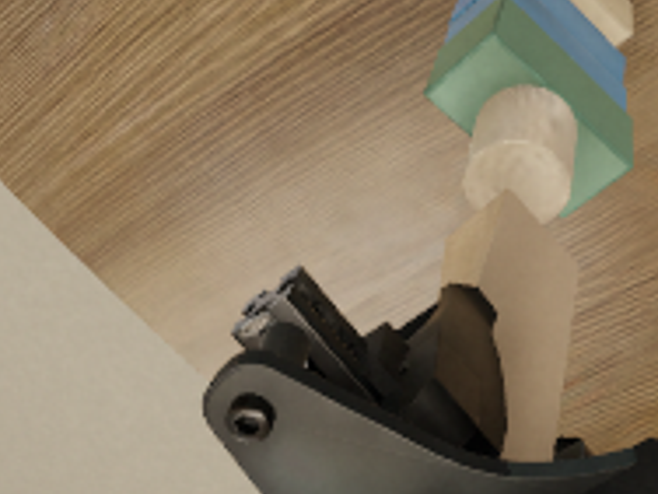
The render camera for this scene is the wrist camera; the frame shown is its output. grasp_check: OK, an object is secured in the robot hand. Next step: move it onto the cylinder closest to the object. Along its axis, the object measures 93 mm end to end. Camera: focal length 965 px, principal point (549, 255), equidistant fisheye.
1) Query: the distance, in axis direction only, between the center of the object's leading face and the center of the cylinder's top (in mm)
27 mm

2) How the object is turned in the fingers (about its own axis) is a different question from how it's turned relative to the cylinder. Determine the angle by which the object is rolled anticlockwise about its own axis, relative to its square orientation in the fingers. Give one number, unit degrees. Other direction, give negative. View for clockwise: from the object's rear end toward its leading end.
6

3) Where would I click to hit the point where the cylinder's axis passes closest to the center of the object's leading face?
(507, 248)

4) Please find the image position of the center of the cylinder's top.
(516, 187)

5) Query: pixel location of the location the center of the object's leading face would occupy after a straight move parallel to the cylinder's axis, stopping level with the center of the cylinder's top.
(524, 187)

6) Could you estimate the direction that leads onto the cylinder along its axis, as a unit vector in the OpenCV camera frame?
[0.06, -0.62, 0.79]

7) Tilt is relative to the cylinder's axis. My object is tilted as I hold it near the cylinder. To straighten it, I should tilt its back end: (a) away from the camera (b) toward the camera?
a

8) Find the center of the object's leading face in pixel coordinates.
(515, 248)

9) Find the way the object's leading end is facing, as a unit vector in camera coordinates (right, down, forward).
[0.02, -0.43, 0.90]

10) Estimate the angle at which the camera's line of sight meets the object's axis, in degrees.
25 deg
